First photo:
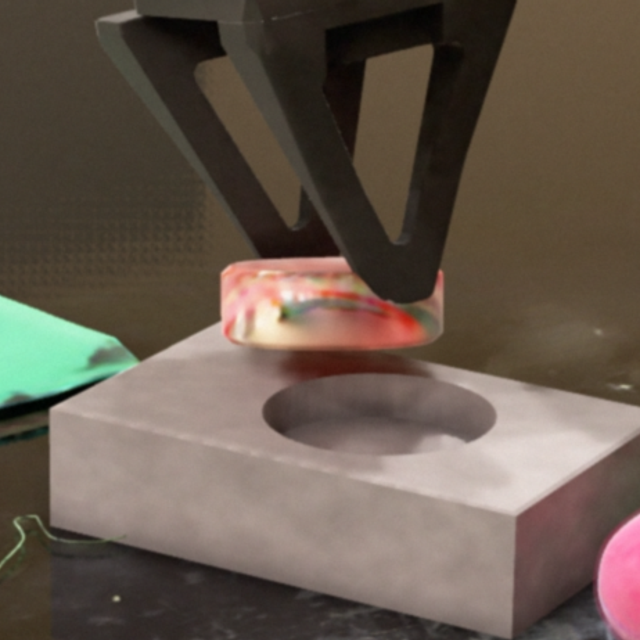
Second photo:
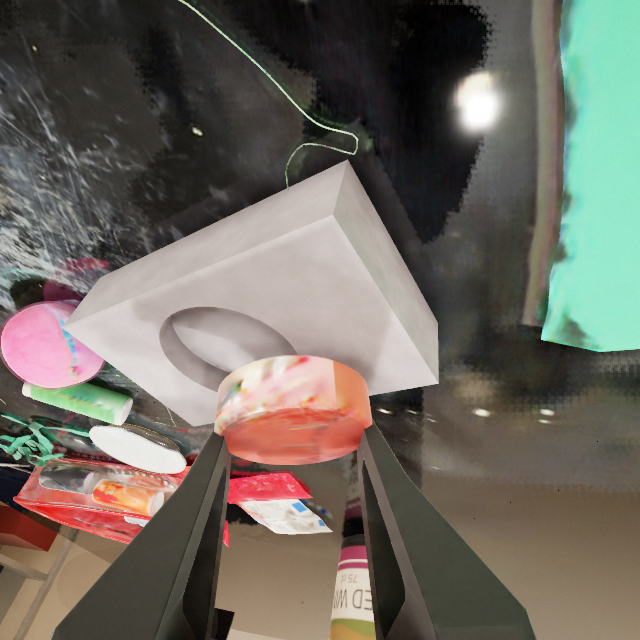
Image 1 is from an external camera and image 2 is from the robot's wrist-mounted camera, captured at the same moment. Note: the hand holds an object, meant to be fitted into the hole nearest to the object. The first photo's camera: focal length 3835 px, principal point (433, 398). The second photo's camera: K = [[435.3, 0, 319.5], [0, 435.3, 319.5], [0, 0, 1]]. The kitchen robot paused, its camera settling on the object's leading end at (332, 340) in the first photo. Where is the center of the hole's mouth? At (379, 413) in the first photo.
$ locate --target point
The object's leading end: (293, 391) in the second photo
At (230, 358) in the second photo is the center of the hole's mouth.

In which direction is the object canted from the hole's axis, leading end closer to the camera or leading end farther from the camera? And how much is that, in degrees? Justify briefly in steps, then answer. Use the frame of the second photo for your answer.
Leading end at (293, 391)
10 mm back along its center line: (294, 417)
If it were straight, that would be at (287, 415)
The difference has a component of 0.5 px farther from the camera
At about 1.48 px/mm, that's 0.5 / 1.48 = 0.3 mm
Its rear end leans asin(0.3 / 10) = 2° that way, so its leading end points closer to the camera
So: 2 degrees closer
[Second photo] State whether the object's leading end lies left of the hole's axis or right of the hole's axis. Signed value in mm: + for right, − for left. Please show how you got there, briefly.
Leading end at (293, 391), hole at (230, 358)
Gap along the axis ≈ 9.3 mm
Pushed straight in, it lands at (299, 370)
Its miss has a component of 69.0 px right
Scale that way ≈ 2.7 px/mm
Offset = 69.0 / 2.7 = 25.6 mm
So: 25.6
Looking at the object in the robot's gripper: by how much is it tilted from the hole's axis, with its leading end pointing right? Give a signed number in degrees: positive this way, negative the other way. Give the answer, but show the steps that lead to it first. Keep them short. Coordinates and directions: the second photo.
Leading end at (293, 391)
10 mm back along its center line: (294, 417)
If it were straight, that would be at (287, 415)
The difference has a component of 7.0 px right
At about 2.92 px/mm, that's 7.0 / 2.92 = 2.4 mm
Its rear end leans asin(2.4 / 10) = 14° that way, so its leading end points left
So: -14
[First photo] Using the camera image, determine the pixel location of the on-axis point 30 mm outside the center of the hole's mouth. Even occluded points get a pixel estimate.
(382, 290)
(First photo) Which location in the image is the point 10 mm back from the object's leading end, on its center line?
(332, 298)
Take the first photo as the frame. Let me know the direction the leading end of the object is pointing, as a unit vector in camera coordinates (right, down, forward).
[0.00, 0.99, 0.11]
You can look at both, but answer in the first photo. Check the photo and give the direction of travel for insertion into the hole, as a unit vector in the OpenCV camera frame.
[-0.03, 0.94, 0.34]
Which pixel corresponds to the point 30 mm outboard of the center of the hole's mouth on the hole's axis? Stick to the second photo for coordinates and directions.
(202, 429)
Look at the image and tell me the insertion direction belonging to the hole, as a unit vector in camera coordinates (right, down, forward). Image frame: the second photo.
[0.17, -0.72, 0.67]
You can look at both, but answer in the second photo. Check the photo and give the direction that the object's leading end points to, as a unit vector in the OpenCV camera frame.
[-0.05, -0.80, 0.60]
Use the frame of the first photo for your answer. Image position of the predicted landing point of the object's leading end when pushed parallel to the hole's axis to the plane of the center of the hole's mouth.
(331, 377)
